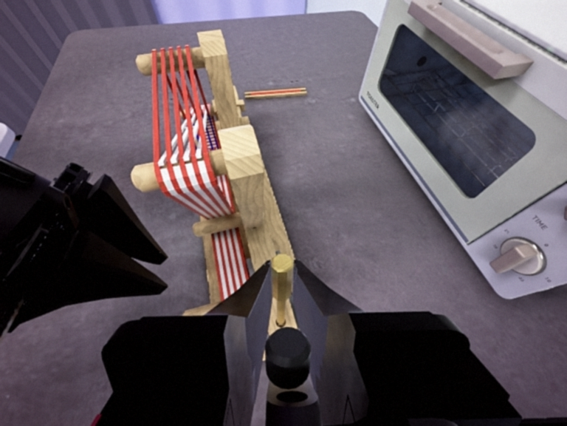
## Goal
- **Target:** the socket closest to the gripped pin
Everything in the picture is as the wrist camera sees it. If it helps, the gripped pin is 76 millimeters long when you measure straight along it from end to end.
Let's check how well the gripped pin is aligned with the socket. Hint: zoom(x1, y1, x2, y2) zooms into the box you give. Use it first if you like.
zoom(230, 260, 330, 360)
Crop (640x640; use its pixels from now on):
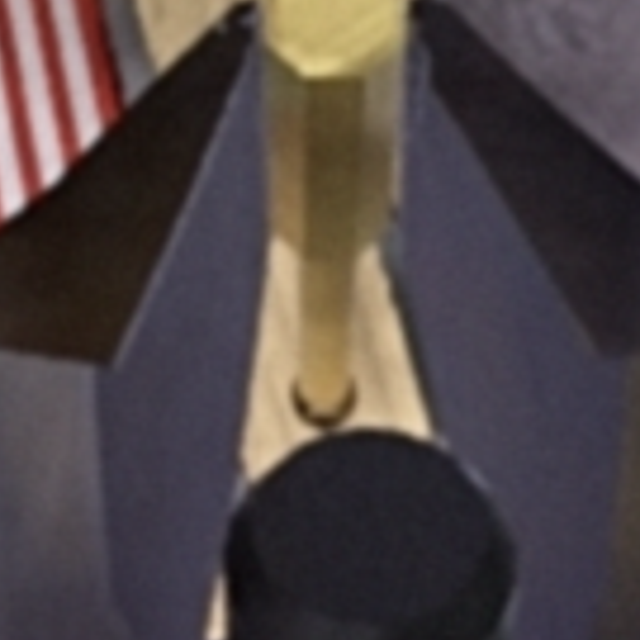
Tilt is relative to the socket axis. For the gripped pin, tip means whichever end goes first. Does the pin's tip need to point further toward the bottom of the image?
No
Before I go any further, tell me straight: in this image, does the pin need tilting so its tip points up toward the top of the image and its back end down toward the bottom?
Yes
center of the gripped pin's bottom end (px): (323, 386)
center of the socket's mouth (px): (324, 393)
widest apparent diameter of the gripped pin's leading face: 52 px
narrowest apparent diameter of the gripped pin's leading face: 51 px
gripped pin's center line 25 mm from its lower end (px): (326, 289)
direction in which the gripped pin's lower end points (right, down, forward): [-0.02, 0.72, 0.70]
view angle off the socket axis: 8°
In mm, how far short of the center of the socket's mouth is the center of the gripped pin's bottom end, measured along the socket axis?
Can't tell exactly when looking along the axis: roughly 0 to 11 mm. A look from the side would help.
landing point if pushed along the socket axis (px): (322, 393)
